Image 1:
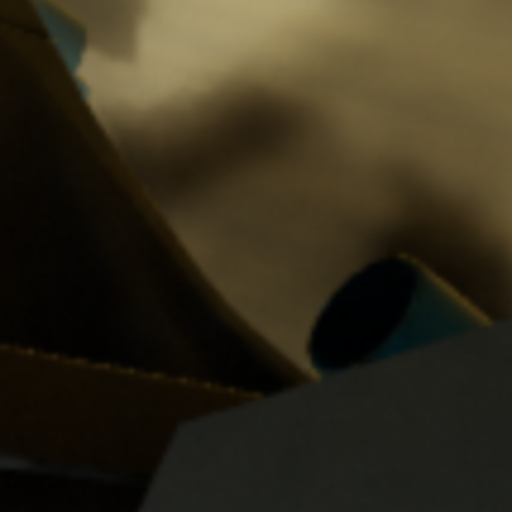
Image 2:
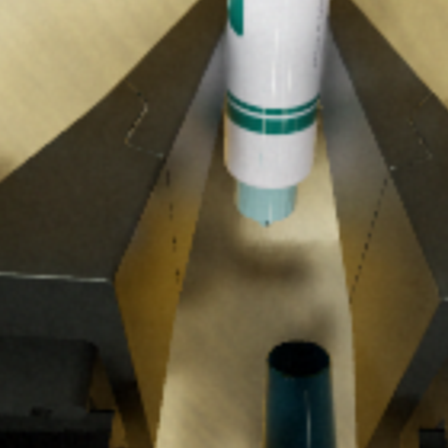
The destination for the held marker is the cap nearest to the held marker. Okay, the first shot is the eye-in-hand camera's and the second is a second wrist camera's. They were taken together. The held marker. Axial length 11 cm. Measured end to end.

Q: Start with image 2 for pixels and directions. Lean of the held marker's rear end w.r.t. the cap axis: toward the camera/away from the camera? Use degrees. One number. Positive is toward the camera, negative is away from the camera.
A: 15
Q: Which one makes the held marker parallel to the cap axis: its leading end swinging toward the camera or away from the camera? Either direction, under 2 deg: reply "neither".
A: Toward
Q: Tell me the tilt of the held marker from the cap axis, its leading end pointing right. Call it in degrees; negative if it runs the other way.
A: -4
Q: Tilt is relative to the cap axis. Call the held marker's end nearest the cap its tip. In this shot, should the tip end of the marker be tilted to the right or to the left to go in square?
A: It should be tilted to the right.
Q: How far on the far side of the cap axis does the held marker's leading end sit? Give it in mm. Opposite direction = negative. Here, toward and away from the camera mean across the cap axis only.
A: 1.7
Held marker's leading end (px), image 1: (84, 104)
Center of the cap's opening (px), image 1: (362, 314)
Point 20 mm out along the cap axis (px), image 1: (205, 164)
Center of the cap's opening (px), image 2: (298, 358)
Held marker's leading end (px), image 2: (264, 224)
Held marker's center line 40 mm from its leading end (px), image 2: (275, 47)
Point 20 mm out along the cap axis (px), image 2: (296, 273)
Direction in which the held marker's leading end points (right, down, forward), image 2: [-0.03, 0.86, 0.52]
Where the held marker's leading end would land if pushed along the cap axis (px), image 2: (268, 353)
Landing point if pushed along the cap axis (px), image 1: (314, 322)
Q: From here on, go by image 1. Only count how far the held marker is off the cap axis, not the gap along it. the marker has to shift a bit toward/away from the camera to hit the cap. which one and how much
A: toward, 5.5 mm
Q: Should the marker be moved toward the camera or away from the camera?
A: toward the camera
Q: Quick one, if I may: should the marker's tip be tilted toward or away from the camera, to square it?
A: Toward
